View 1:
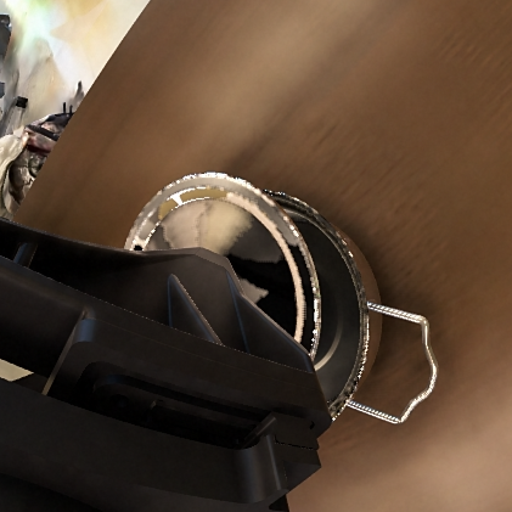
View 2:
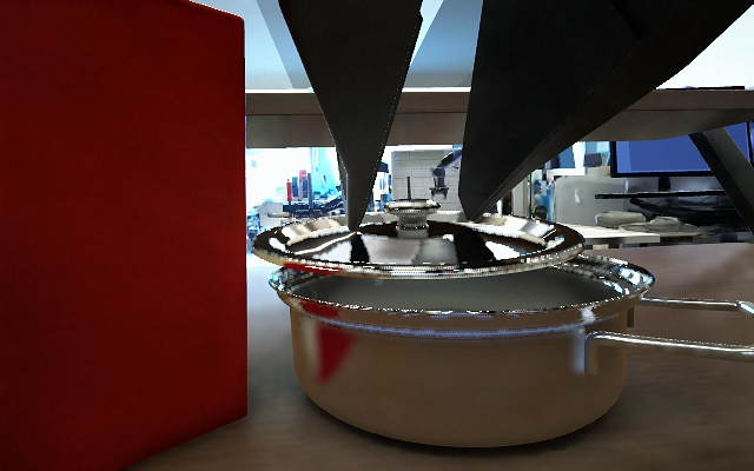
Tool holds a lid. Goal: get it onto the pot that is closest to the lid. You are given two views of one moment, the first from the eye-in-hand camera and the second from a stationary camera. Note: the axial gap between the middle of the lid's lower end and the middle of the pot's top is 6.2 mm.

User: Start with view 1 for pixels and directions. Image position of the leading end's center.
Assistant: (205, 302)

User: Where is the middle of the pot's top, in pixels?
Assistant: (243, 322)

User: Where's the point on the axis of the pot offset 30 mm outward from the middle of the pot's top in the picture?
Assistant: (185, 328)

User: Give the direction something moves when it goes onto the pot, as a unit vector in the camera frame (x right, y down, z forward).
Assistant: [0.67, 0.16, 0.72]

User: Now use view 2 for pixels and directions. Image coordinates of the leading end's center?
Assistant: (412, 240)

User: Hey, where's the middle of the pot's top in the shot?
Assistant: (445, 265)

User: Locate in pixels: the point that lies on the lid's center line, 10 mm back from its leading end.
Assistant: (412, 209)

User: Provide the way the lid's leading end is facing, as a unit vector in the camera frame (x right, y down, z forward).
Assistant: [0.02, 0.98, 0.18]

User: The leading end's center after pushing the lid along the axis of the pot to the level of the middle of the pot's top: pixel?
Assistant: (412, 260)

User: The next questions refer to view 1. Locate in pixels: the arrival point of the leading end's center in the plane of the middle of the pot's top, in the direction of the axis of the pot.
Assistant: (216, 301)

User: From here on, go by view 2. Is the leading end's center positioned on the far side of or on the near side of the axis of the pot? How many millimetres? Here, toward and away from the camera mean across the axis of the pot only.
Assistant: Far side, 11.6 mm

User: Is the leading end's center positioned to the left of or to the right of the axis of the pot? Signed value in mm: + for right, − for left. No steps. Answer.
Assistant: -10.0

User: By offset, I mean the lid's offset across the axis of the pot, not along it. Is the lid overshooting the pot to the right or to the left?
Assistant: left

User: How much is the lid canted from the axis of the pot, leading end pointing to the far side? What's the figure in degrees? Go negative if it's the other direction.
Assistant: 6

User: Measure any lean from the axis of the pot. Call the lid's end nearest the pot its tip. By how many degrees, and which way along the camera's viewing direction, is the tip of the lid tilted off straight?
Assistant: 6° away from the camera

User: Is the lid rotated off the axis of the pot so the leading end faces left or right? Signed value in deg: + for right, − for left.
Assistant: -1

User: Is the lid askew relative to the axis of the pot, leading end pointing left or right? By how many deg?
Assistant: Left, 1°
